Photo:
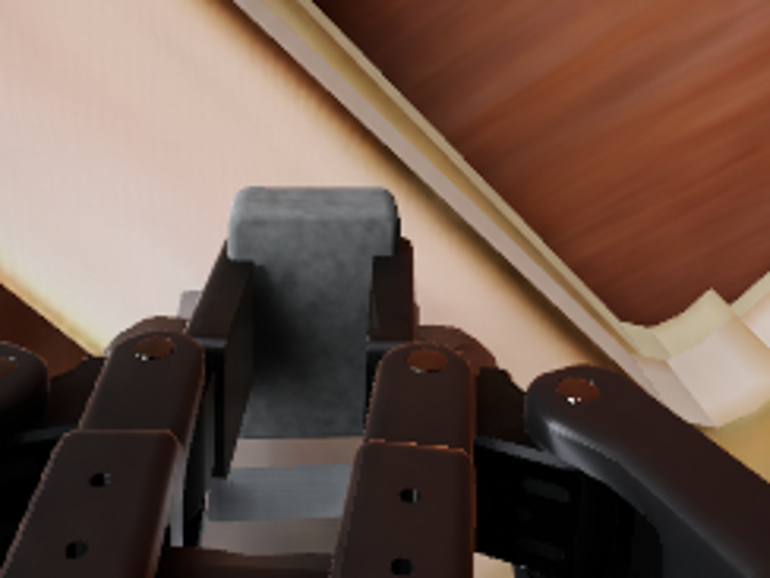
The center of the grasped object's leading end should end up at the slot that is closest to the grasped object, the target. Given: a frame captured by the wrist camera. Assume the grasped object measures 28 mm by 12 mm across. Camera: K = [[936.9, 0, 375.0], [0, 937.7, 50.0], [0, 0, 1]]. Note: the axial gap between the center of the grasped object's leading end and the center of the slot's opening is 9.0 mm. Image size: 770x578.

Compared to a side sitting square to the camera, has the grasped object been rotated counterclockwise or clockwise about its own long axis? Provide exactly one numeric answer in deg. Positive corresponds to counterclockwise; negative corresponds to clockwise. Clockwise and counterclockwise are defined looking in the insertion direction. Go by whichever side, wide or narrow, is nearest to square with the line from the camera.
1

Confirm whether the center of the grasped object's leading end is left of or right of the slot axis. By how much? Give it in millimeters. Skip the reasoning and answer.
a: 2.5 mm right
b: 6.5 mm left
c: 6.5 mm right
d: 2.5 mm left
a

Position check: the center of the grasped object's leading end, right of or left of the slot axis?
Right

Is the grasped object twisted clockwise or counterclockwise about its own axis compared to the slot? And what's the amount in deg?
Clockwise, 1 degree

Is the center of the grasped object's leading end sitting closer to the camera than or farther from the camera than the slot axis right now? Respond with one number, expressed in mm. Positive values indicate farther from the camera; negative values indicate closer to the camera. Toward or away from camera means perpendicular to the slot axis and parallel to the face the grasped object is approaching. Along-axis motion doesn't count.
6.6

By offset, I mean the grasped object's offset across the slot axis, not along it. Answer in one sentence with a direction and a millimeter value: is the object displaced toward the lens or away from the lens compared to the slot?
It is displaced 6.6 mm away from the lens.

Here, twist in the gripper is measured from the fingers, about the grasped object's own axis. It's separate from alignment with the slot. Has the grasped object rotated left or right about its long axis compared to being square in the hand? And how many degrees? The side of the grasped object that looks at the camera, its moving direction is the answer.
Right, 6 degrees
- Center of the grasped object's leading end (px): (310, 421)
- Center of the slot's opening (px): (295, 491)
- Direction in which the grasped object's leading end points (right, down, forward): [-0.03, 0.97, 0.23]
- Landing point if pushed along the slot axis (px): (309, 466)
